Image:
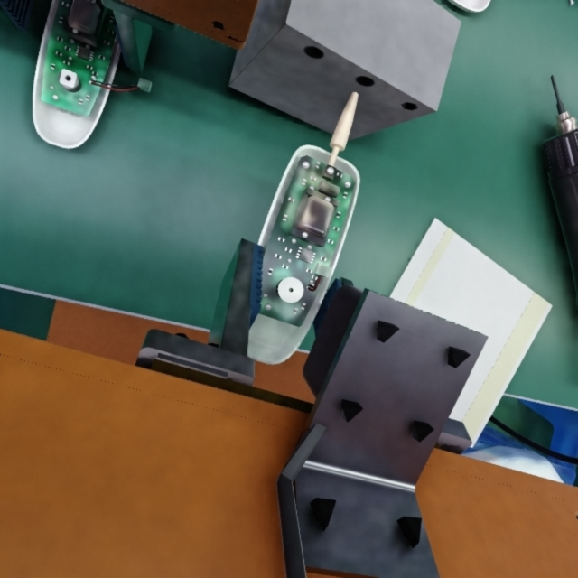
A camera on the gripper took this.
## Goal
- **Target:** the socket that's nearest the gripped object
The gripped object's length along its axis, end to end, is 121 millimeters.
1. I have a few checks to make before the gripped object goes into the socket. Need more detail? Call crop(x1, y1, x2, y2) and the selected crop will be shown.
crop(300, 30, 440, 170)
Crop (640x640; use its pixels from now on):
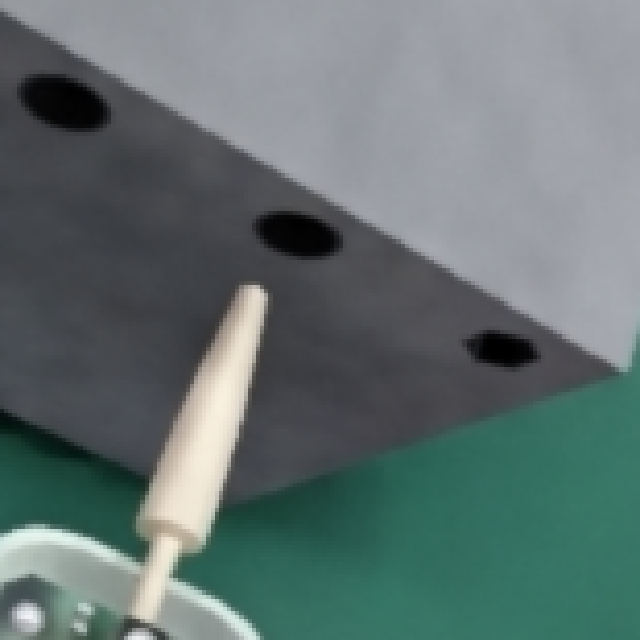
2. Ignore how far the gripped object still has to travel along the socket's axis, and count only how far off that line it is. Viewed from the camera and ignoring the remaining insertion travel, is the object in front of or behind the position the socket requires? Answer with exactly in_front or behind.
in_front
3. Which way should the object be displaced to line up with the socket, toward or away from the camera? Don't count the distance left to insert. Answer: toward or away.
away
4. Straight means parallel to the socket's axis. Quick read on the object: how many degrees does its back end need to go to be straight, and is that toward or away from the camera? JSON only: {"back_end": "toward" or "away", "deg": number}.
{"back_end": "away", "deg": 5}
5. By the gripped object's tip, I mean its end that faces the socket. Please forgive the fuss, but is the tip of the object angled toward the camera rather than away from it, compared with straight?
No
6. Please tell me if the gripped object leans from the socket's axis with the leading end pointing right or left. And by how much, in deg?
right, 4 degrees
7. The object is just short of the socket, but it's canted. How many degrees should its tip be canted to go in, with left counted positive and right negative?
+4°
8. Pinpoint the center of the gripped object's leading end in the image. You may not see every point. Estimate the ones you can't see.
[253, 293]
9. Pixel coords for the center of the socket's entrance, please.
[297, 235]
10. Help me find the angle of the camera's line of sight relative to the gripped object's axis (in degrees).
60 degrees
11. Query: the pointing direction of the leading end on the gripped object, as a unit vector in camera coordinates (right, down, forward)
[0.33, -0.94, 0.04]
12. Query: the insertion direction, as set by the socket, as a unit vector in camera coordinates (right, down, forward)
[0.25, -0.97, -0.04]
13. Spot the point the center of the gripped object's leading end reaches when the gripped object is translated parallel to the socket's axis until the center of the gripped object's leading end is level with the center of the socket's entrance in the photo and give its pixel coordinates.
[278, 197]
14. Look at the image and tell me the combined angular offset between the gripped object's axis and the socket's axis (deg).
6 degrees
